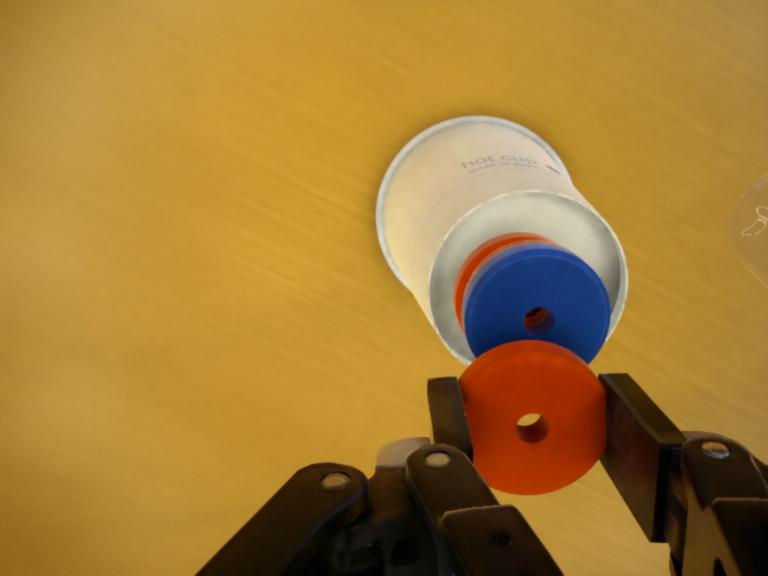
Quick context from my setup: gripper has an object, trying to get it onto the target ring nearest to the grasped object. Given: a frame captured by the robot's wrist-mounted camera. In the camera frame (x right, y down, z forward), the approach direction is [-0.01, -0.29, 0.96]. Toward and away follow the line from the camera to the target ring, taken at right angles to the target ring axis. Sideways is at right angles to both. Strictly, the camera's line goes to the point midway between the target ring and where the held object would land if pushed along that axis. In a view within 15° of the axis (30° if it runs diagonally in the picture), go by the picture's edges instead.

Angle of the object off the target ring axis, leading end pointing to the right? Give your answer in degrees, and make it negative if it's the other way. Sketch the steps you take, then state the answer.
Leading end at (524, 409)
10 mm back along its center line: (532, 429)
If it were straight, that would be at (533, 428)
The difference has a component of 0.5 px to the left
At about 4.34 px/mm, that's 0.5 / 4.34 = 0.1 mm
Its back end leans asin(0.1 / 10) = 1° that way, so its leading end points to the right
Answer: 1

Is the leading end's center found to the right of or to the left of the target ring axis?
left

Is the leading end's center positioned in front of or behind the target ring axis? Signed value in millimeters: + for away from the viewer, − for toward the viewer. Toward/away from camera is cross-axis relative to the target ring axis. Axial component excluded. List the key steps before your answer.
Leading end at (524, 409), target ring at (539, 322)
Gap along the axis ≈ 11.7 mm
Pushed straight on, it lands at (514, 388)
Its miss has a component of 47.8 px away from the viewer
Scale that way ≈ 3.56 px/mm
Offset = 47.8 / 3.56 = 13.4 mm
Answer: 13.4

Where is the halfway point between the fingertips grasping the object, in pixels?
(524, 408)

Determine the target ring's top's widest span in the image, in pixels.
148 px

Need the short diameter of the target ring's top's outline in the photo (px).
134 px

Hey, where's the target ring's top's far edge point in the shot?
(570, 380)

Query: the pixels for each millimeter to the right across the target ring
4.0

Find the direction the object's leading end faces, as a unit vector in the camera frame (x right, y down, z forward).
[0.00, -0.30, 0.96]

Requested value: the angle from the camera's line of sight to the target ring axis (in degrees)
24 deg
